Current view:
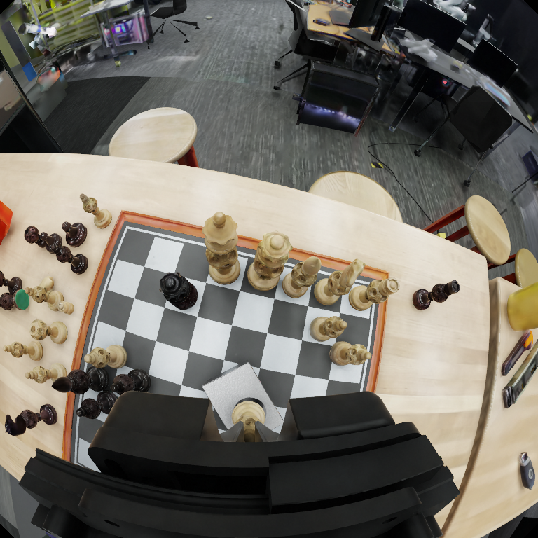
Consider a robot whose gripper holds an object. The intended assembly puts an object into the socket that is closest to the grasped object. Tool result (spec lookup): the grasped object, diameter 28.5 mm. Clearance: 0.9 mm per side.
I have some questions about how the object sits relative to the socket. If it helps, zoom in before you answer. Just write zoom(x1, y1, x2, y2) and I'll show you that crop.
zoom(190, 360, 290, 460)
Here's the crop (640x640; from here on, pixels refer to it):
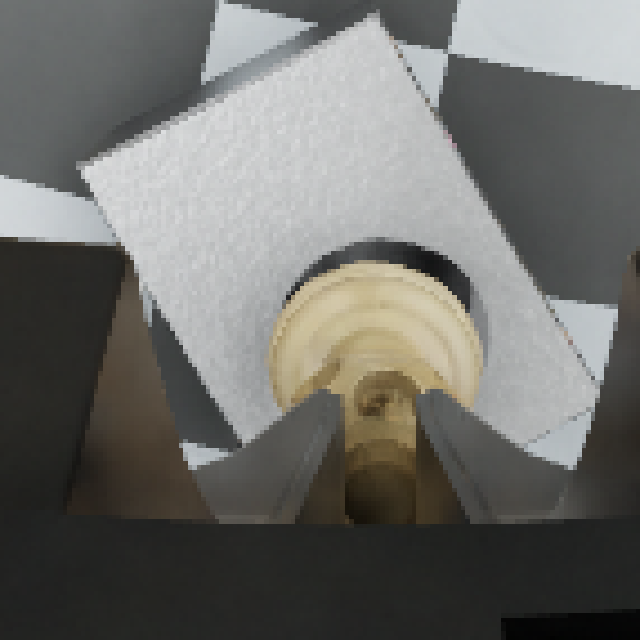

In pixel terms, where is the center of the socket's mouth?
(383, 339)

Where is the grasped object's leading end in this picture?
(374, 362)

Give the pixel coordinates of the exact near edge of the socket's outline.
(371, 239)

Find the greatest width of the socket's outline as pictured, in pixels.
213 px

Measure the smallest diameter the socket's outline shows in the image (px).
198 px

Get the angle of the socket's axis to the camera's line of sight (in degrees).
15 deg

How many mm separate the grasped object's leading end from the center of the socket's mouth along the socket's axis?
Can't tell exactly from this far: probably 0 to 24 mm. A closer look would settle it.

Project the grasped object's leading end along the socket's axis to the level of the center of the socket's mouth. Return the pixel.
(370, 335)

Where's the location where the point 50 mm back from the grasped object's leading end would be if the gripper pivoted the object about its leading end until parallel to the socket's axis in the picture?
(388, 486)

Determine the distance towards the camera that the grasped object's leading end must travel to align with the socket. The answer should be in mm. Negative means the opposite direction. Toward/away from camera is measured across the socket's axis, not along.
-1

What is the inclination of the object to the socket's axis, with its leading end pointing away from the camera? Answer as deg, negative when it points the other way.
+4

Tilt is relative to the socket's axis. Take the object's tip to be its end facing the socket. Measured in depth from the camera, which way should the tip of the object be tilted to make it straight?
Toward the camera

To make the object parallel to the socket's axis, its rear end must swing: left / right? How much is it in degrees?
Right, 1 deg

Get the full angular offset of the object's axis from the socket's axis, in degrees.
4 deg
